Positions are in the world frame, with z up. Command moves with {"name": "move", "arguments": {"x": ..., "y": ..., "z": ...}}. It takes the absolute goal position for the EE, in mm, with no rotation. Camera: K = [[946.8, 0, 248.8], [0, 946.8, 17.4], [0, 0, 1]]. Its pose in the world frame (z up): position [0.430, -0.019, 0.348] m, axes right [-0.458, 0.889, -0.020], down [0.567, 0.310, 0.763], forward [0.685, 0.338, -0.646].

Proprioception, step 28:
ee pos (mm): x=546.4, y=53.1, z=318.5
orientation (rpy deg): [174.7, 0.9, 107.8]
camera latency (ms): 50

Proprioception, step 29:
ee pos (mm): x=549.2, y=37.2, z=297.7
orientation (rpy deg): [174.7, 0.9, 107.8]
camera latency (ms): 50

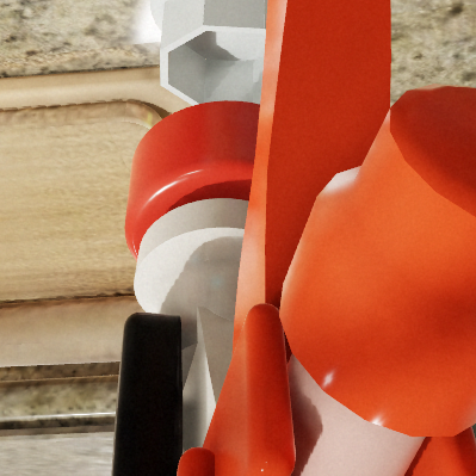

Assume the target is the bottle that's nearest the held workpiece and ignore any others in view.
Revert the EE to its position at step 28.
{"name": "move", "arguments": {"x": 546.4, "y": 53.1, "z": 318.5}}
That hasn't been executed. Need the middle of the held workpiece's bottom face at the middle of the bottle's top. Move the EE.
{"name": "move", "arguments": {"x": 547.6, "y": 36.1, "z": 277.4}}
